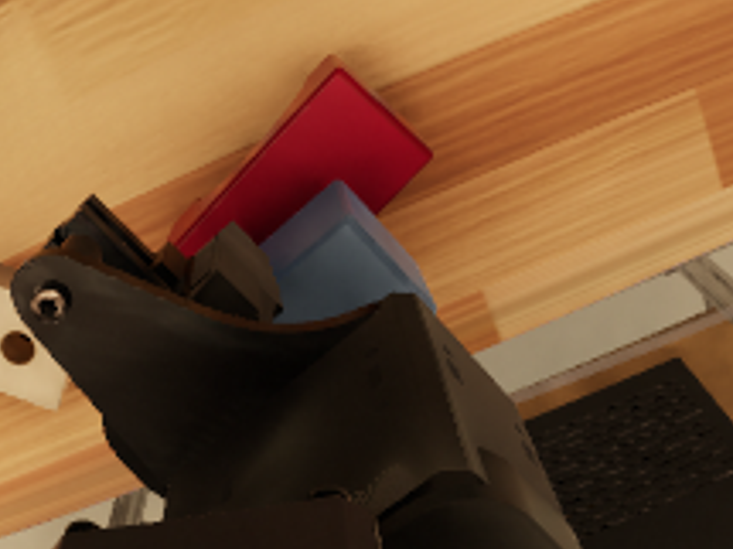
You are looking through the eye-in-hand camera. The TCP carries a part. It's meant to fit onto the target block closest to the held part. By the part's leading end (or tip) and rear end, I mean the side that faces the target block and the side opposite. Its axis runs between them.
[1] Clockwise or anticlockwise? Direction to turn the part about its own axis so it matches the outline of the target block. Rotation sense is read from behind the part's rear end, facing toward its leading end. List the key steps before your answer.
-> Across its leading end, its midline runs from [185, 385] to [379, 220]
Matched to the target block, that would run from [194, 393] to [369, 210]
So it's rolled about 6° clockwise
Answer: anticlockwise
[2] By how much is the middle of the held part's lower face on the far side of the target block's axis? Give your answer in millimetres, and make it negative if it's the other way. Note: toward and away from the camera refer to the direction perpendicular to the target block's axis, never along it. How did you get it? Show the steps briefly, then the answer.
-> Leading end at [278, 305], target block at [293, 211]
Gap along the axis ≈ 2.4 mm
Pushed straight on, it lands at [278, 301]
Its miss has a component of 90.7 px further from the camera
Scale that way ≈ 4.22 px/mm
Offset = 90.7 / 4.22 = 21.5 mm
Answer: 21.5
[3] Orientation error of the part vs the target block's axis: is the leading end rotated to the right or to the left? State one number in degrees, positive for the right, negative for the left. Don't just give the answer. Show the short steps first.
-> Leading end at [278, 305]
10 mm back along its center line: [279, 323]
If it were straight, that would be at [277, 323]
The difference has a component of 1.3 px to the right
At about 4.66 px/mm, that's 1.3 / 4.66 = 0.3 mm
Its rear end leans asin(0.3 / 10) = 2° that way, so its leading end points to the left
Answer: -2
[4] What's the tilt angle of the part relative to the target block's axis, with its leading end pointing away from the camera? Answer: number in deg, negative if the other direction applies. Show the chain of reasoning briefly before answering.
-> If it were straight, the part would be seen about 23° from end-on
It's seen about 23° from end-on
Its rear end leans 23 - 23 = 0°
Answer: 0
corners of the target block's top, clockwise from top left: [337, 64], [437, 156], [253, 344], [154, 265]
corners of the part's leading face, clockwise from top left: [143, 346], [338, 175], [418, 263], [225, 422]
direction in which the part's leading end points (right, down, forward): [-0.04, -0.40, 0.92]
